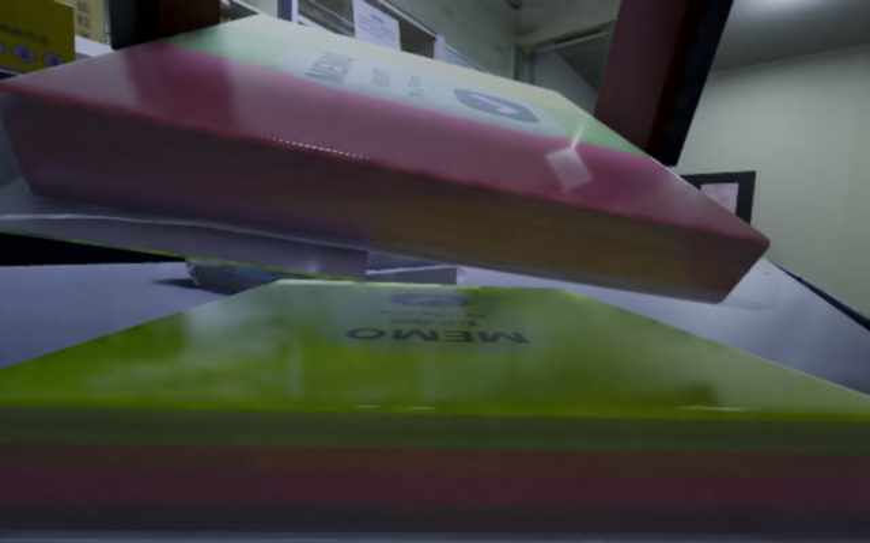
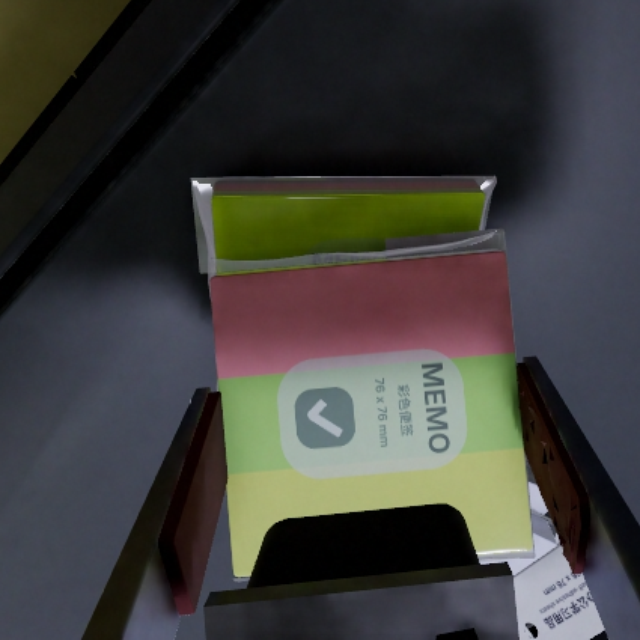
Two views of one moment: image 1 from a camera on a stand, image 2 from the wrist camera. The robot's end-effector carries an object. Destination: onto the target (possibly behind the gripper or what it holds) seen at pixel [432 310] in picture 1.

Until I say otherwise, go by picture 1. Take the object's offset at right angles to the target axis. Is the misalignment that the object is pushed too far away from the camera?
Yes

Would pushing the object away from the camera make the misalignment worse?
Yes

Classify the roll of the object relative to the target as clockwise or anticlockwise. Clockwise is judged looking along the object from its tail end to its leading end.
anticlockwise

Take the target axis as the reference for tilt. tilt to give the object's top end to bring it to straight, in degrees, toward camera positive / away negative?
-30°

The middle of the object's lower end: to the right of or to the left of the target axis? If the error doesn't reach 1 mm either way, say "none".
left

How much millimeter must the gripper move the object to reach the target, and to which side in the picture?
4.1 mm to the right

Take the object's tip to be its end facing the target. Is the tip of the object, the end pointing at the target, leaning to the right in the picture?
No

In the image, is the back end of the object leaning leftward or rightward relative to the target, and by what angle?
Rightward, 11°
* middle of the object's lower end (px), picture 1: (415, 144)
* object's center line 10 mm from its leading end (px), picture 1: (427, 89)
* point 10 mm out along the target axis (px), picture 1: (434, 252)
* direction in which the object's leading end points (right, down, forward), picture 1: [-0.24, 0.79, 0.56]
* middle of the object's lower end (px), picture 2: (373, 403)
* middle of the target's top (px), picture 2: (348, 304)
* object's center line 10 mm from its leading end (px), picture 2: (373, 415)
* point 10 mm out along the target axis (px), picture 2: (352, 326)
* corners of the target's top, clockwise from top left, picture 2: (206, 195), (490, 191), (453, 385), (224, 403)
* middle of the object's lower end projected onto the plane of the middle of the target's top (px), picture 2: (359, 329)
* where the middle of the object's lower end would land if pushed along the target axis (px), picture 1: (410, 300)
